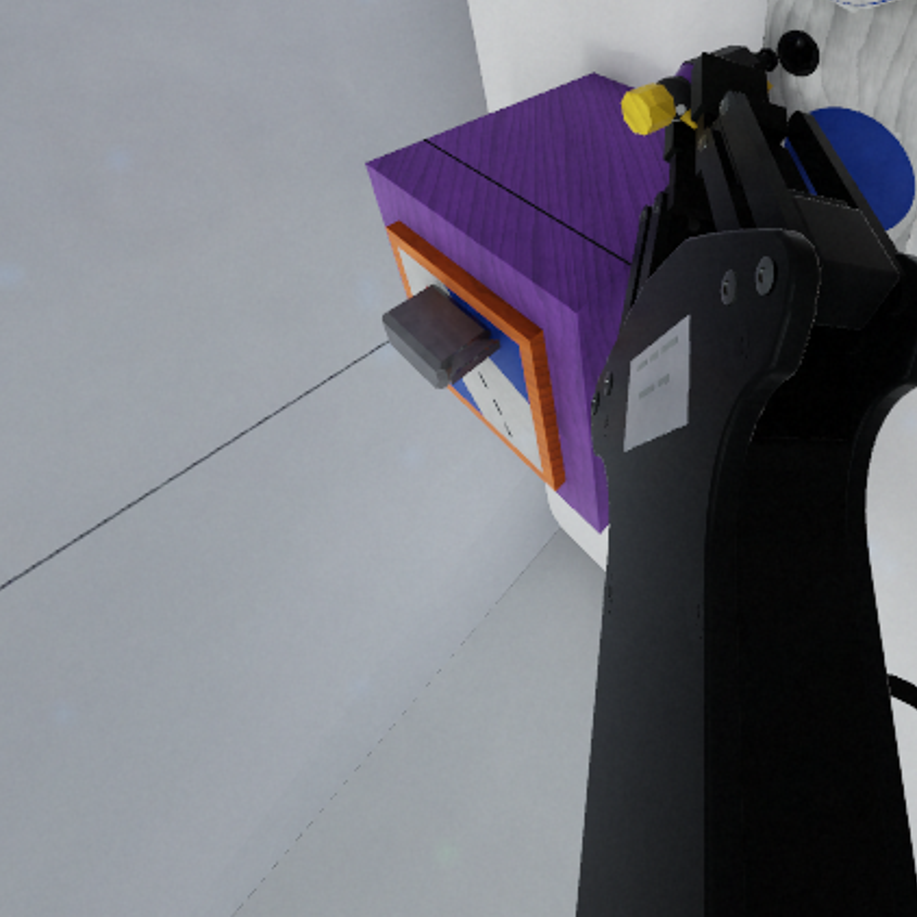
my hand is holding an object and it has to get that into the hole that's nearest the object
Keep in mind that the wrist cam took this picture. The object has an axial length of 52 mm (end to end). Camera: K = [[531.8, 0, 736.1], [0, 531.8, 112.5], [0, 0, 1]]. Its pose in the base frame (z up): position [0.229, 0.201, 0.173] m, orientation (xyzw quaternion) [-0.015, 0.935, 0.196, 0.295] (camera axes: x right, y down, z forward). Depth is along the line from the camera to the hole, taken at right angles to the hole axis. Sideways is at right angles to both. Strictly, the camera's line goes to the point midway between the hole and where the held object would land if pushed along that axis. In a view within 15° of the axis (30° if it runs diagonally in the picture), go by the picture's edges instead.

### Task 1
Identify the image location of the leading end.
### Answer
(771, 57)
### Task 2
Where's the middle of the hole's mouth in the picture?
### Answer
(797, 53)
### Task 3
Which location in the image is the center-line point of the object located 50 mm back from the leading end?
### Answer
(640, 112)
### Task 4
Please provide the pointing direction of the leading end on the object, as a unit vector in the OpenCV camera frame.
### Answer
[0.65, -0.32, 0.69]
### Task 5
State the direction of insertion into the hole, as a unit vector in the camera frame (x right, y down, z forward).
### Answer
[0.56, -0.36, 0.75]
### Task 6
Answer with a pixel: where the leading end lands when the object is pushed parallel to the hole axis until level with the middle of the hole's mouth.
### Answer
(774, 56)
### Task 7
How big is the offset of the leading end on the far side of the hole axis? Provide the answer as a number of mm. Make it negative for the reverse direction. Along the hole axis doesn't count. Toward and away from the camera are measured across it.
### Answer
7.7
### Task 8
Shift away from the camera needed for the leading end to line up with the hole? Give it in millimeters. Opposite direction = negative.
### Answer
-7.7
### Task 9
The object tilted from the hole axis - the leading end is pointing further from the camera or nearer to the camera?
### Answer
nearer
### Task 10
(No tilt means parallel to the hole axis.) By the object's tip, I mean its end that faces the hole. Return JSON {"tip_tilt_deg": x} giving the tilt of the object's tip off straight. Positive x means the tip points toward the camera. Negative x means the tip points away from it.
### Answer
{"tip_tilt_deg": 5}
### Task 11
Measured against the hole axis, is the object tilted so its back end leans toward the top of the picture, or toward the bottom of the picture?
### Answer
up
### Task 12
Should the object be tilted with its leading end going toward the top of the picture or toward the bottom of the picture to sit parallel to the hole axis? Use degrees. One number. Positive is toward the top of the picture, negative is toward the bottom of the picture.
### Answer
4
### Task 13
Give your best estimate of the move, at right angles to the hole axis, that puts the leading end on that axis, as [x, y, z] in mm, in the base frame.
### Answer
[-8.0, -1.6, 0.0]
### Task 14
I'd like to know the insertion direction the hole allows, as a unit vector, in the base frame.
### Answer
[0.00, 0.00, -1.00]
